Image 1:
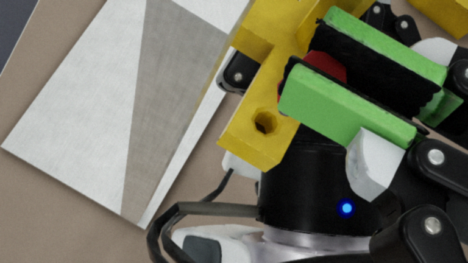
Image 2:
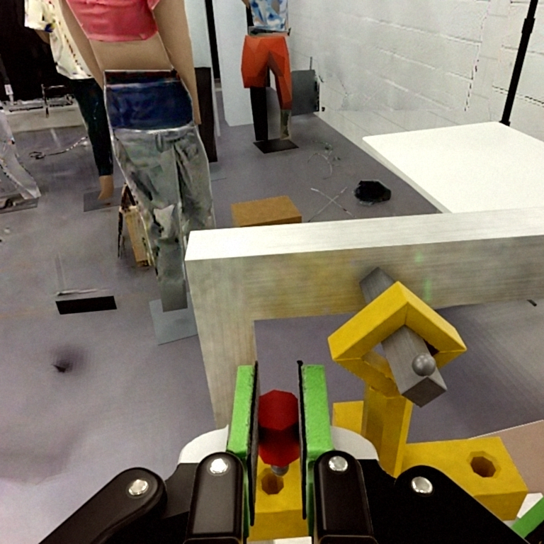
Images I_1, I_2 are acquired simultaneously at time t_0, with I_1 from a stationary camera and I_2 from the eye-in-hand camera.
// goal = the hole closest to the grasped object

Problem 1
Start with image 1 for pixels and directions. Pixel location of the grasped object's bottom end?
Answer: (282, 110)
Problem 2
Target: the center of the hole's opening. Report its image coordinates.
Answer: (267, 121)
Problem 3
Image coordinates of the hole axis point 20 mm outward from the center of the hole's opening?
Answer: (282, 106)
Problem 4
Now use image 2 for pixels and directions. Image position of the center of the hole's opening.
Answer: (272, 481)
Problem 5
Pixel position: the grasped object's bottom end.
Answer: (280, 473)
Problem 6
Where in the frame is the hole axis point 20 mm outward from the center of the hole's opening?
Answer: (269, 450)
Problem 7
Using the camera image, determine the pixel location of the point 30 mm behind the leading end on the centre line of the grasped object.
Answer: (278, 423)
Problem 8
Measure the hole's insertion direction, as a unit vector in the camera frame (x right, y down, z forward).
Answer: [0.05, 0.83, 0.56]
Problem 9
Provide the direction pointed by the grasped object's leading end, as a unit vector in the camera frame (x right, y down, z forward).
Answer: [0.04, 0.82, 0.58]
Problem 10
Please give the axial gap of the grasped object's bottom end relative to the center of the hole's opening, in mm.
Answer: 8.9 mm
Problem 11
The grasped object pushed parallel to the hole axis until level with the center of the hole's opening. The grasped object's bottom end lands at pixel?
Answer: (281, 486)
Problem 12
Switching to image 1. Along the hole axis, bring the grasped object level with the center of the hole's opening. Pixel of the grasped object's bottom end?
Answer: (275, 117)
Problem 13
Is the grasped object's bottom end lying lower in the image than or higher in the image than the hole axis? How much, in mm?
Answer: higher, 1.9 mm
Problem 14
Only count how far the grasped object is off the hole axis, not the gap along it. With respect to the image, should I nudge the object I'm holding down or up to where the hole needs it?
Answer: down
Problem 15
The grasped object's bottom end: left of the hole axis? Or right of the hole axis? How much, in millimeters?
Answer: right, 3.6 mm
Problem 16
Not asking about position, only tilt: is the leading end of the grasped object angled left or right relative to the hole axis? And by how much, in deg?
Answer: left, 1.5 degrees
